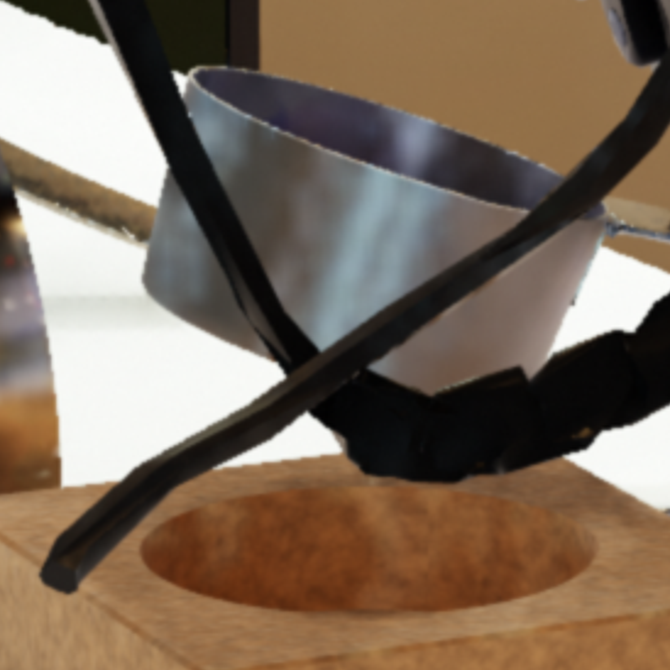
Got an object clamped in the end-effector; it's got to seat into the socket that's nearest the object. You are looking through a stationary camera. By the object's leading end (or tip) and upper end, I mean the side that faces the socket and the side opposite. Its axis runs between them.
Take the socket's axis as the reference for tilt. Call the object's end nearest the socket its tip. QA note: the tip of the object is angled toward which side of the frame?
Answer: Left
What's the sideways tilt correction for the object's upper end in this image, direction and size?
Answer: Left, 18°
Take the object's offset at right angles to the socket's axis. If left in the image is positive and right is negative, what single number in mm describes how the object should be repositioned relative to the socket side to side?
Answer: -5 mm
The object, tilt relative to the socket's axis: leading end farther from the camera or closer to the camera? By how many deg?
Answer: 5° closer
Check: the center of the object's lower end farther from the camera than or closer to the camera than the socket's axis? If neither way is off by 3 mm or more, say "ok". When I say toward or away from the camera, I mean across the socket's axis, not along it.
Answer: Farther
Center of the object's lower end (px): [332, 347]
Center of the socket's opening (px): [370, 548]
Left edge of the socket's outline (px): [139, 549]
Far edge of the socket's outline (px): [369, 485]
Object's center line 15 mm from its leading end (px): [369, 235]
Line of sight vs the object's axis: 80°
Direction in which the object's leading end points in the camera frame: [-0.32, 0.93, 0.19]
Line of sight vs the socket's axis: 74°
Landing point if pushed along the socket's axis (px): [333, 511]
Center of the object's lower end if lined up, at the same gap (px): [369, 381]
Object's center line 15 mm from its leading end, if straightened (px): [331, 231]
